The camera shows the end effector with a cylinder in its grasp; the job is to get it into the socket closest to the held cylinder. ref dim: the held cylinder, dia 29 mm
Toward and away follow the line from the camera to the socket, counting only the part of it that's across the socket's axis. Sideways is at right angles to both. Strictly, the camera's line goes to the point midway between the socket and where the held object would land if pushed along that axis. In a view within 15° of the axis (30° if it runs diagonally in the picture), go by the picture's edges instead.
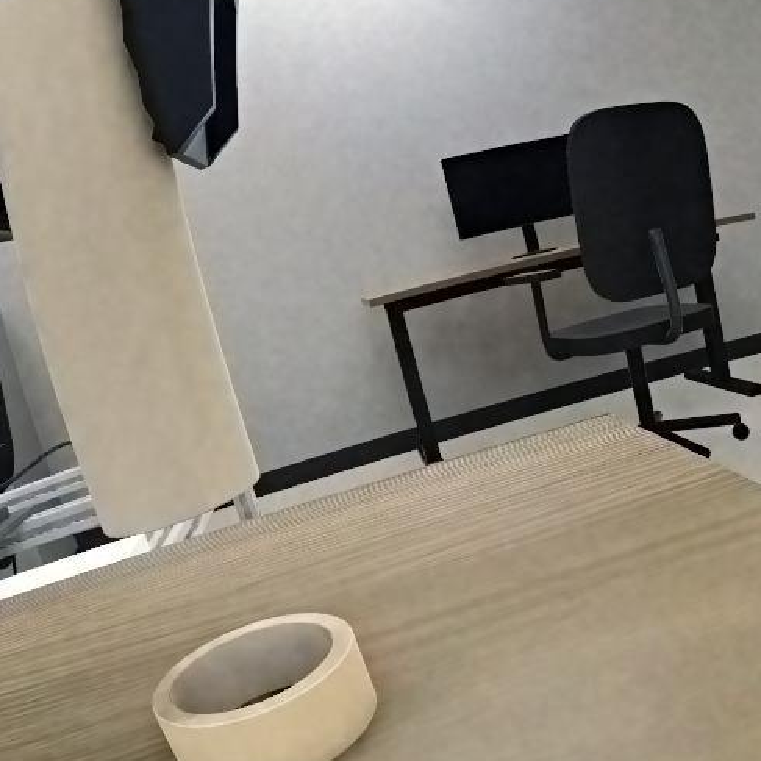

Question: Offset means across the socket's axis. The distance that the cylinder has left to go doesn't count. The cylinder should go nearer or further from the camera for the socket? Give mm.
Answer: Further, 3 mm.
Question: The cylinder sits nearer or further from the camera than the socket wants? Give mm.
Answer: Nearer, 3 mm.
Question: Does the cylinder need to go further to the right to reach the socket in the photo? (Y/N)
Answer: Y
